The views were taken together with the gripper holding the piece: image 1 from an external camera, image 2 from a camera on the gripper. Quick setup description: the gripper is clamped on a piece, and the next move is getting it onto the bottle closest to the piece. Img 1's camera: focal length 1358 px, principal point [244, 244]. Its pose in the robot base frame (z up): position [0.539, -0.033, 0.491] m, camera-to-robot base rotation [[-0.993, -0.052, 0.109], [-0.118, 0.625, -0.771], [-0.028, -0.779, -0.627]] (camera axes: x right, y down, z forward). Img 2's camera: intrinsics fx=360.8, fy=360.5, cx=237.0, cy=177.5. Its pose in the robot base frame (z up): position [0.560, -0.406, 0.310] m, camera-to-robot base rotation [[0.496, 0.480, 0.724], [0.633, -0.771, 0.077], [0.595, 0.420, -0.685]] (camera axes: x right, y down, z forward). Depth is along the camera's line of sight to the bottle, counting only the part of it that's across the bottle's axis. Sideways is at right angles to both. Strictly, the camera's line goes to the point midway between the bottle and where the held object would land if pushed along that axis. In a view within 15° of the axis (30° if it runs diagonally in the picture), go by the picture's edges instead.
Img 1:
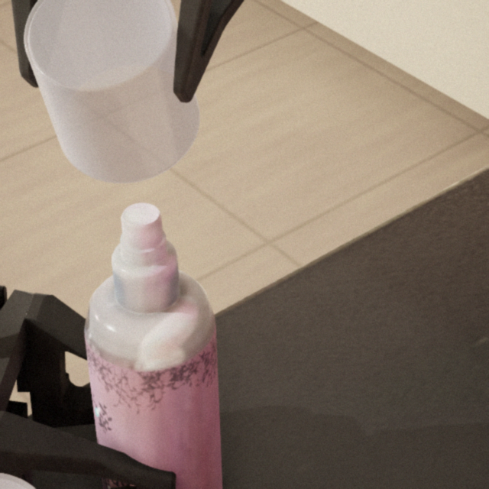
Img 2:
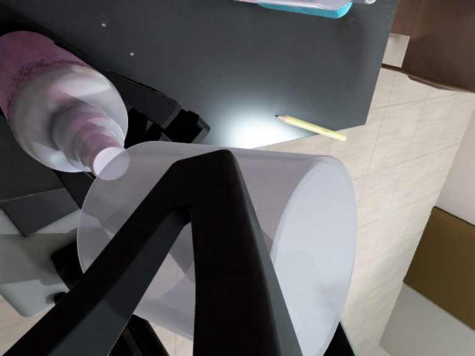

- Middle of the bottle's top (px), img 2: [111, 163]
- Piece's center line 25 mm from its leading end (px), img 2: [216, 239]
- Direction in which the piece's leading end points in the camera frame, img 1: [0.10, 0.48, 0.87]
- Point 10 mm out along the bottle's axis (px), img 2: [121, 174]
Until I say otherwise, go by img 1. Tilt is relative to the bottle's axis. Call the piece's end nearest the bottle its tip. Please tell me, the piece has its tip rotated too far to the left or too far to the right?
Too far to the right.
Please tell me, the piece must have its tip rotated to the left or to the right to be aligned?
To the left.
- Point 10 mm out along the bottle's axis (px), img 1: [139, 192]
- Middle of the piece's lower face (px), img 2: [154, 223]
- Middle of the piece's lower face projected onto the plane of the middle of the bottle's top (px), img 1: [137, 208]
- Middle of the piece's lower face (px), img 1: [128, 122]
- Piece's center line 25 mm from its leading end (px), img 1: [116, 81]
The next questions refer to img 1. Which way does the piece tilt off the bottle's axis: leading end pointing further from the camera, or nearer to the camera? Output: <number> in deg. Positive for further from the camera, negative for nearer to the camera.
22
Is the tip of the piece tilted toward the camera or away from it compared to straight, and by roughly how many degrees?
Away from the camera, 22°
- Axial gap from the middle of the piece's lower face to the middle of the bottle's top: 38.3 mm
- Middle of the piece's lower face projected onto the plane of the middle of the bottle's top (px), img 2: [110, 172]
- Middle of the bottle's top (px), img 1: [141, 213]
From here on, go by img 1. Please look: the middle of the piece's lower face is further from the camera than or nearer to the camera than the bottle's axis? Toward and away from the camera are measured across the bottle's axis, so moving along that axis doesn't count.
Further
